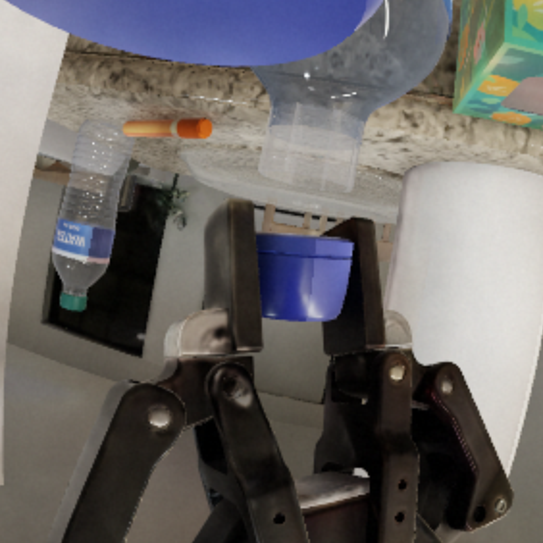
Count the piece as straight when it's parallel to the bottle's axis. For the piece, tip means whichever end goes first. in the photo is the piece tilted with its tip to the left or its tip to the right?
left
